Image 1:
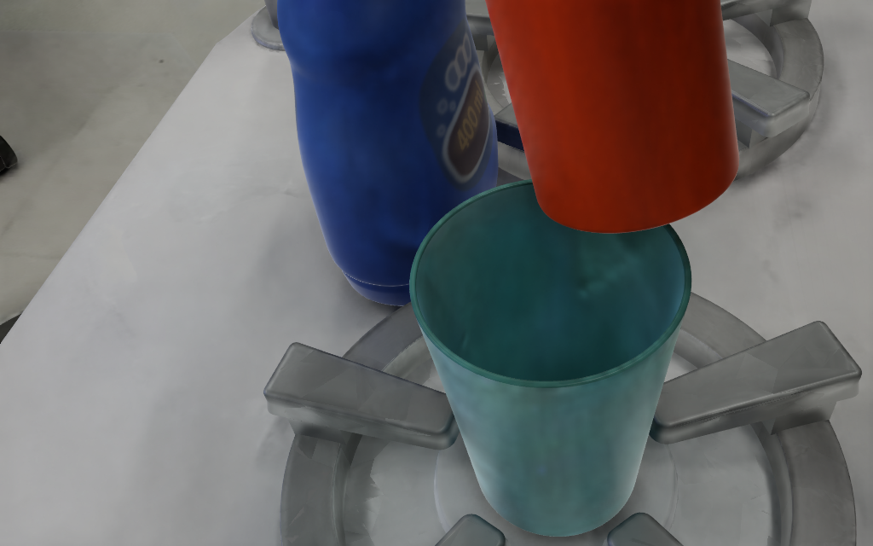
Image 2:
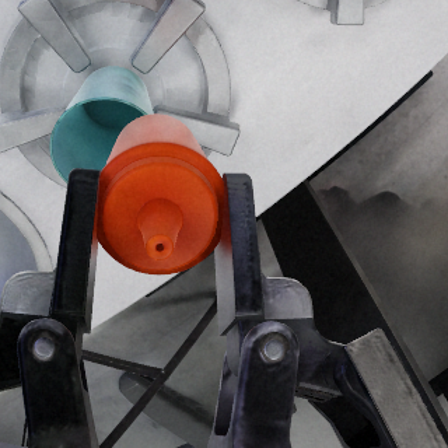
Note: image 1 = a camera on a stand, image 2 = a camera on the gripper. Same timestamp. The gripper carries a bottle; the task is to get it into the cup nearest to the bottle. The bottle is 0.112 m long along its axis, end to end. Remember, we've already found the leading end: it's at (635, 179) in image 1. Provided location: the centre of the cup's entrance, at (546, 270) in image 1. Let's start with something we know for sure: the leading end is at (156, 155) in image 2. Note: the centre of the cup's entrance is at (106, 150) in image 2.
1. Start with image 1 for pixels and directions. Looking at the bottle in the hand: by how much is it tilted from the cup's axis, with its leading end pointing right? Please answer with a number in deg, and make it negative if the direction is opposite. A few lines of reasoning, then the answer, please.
Leading end at (635, 179)
30 mm back along its center line: (604, 16)
If it were straight, that would be at (644, 30)
The difference has a component of 38.9 px left
At about 6.67 px/mm, that's 38.9 / 6.67 = 5.8 mm
Its tail end leans asin(5.8 / 30) = 11° that way, so its leading end points right
=> 11
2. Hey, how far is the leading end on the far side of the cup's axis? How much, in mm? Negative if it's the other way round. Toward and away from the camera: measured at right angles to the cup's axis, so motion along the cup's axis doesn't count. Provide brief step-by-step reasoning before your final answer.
Image 1: leading end at (635, 179), cup at (546, 270)
Image 2: leading end at (156, 155), cup at (106, 150)
Let g be the gap along the axis, d the offset away from image 1's camera, and s the offset to the right in image 1
s ≈ 15.2 mm
In image 1 it looks 15.2 mm out along the axis: 0.67 g + 0.74 d - 0.06 s = 15.2
In image 2 it looks -1.2 mm out along the axis: 0.43 g - 0.77 d + 0.46 s = -1.2
Solving: g = 7.6 mm, d = 14.9 mm
=> 14.9
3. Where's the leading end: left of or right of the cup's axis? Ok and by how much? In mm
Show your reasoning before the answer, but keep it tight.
Leading end at (635, 179), cup at (546, 270)
Gap along the axis ≈ 7.6 mm
Pushed straight in, it lands at (633, 210)
Its miss has a component of 86.2 px right
Scale that way ≈ 5.69 px/mm
Offset = 86.2 / 5.69 = 15.1 mm
=> right, 15.1 mm
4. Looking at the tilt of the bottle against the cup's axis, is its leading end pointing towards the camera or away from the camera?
towards
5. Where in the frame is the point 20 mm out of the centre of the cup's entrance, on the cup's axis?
(542, 186)
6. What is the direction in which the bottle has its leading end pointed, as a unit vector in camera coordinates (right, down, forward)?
[0.29, 0.79, 0.53]
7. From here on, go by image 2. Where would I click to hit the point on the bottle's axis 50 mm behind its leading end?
(157, 181)
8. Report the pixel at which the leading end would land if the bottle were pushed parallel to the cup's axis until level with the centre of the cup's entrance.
(155, 148)
